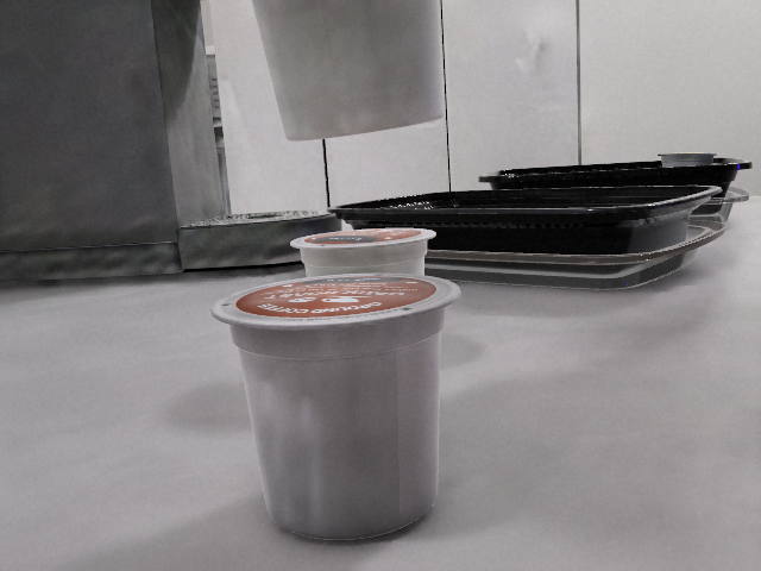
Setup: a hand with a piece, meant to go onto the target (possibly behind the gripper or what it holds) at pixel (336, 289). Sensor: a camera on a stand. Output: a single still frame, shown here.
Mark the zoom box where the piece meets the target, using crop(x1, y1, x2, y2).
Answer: crop(110, 0, 530, 420)
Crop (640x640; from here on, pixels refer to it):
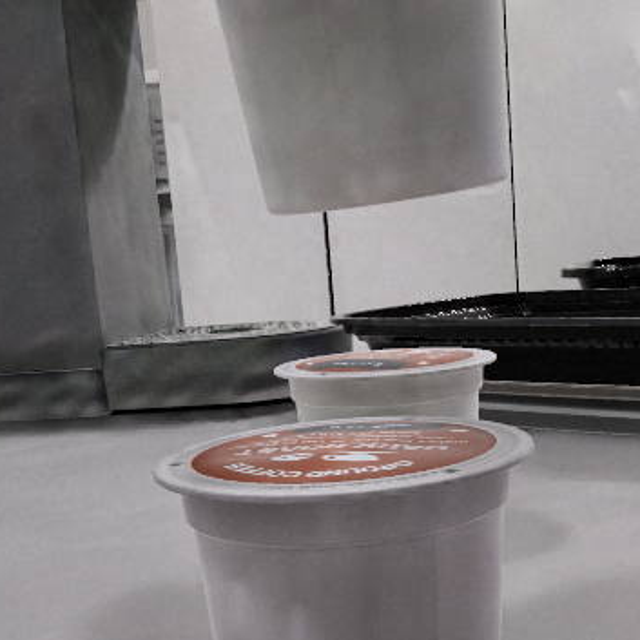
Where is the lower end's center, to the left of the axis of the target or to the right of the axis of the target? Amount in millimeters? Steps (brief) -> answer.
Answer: Lower end at (388, 197), target at (344, 441)
Gap along the axis ≈ 32.6 mm
Pushed straight on, it lands at (403, 408)
Its miss has a component of 60.7 px right
Scale that way ≈ 6.85 px/mm
Offset = 60.7 / 6.85 = 8.9 mm
=> right, 8.9 mm
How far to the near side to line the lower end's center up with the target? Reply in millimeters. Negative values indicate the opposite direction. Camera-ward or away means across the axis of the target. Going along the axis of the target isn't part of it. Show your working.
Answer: Lower end at (388, 197), target at (344, 441)
Gap along the axis ≈ 32.6 mm
Pushed straight on, it lands at (403, 408)
Its miss has a component of 29.0 px to the far side
Scale that way ≈ 1.16 px/mm
Offset = 29.0 / 1.16 = 25.0 mm
=> +25.0
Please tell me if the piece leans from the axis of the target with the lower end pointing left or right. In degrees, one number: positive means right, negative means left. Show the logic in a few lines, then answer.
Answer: Lower end at (388, 197)
20 mm back along its center line: (368, 59)
If it were straight, that would be at (379, 59)
The difference has a component of 11.3 px left
At about 6.76 px/mm, that's 11.3 / 6.76 = 1.7 mm
Its upper end leans asin(1.7 / 20) = 5° that way, so its lower end points right
=> +5
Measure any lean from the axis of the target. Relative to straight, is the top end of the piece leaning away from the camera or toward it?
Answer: It leans 4 degrees toward the camera.
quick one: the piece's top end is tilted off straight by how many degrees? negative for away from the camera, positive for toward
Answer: +4°
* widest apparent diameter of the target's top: 328 px
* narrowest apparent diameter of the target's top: 61 px
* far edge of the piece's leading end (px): (384, 192)
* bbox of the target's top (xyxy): [179, 413, 506, 479]
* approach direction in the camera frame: [0.07, 0.98, 0.18]
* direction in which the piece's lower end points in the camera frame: [0.14, 0.95, 0.26]
